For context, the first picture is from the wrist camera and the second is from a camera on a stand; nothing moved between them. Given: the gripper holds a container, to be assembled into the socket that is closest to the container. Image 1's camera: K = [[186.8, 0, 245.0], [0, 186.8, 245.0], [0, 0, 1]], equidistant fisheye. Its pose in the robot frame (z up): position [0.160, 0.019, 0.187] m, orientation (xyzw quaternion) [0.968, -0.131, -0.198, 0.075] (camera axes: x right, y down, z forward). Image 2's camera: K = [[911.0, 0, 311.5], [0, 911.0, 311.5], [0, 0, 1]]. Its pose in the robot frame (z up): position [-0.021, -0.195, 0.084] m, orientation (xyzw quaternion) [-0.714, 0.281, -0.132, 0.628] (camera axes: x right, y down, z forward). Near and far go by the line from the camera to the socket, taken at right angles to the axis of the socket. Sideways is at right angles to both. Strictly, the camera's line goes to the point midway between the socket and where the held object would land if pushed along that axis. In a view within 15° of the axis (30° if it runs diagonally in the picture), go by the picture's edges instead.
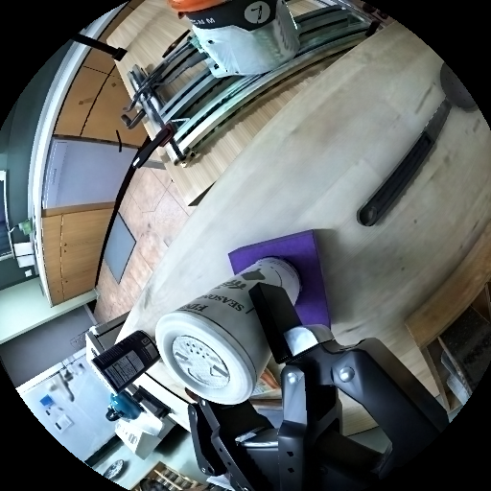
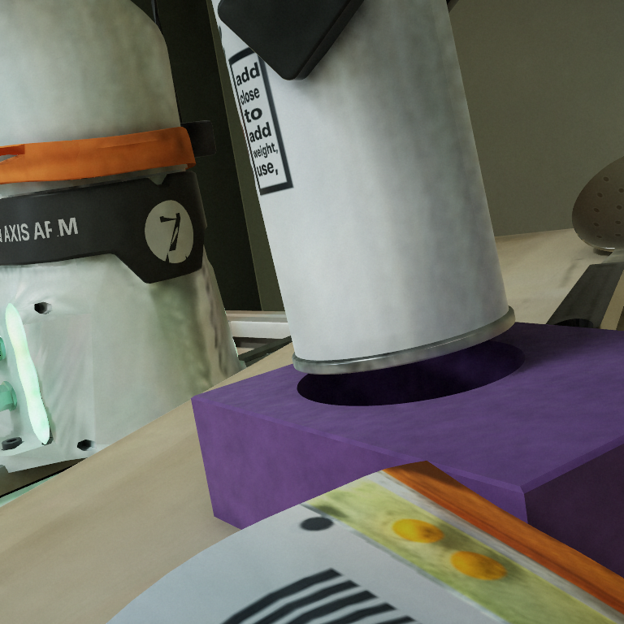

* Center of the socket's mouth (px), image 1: (274, 282)
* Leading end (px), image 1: (272, 284)
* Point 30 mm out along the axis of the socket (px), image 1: (265, 297)
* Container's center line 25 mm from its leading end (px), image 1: (263, 295)
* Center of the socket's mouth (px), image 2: (409, 369)
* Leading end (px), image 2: (403, 341)
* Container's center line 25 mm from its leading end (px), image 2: (379, 235)
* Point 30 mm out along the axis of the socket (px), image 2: (389, 240)
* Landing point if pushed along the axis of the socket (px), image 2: (407, 368)
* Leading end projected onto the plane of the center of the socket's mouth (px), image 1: (274, 282)

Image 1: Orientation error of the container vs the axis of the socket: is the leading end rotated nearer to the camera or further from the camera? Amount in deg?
2° further

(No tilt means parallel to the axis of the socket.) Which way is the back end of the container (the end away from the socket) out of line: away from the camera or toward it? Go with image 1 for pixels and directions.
Toward it

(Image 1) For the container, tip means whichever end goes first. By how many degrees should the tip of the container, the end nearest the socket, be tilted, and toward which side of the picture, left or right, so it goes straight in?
4° to the left

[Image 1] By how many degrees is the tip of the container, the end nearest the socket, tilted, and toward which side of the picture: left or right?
4° to the right

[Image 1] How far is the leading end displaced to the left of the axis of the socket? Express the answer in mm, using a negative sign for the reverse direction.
0.5

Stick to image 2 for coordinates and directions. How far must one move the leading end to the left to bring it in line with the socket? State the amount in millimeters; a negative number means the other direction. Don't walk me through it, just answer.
-0.4
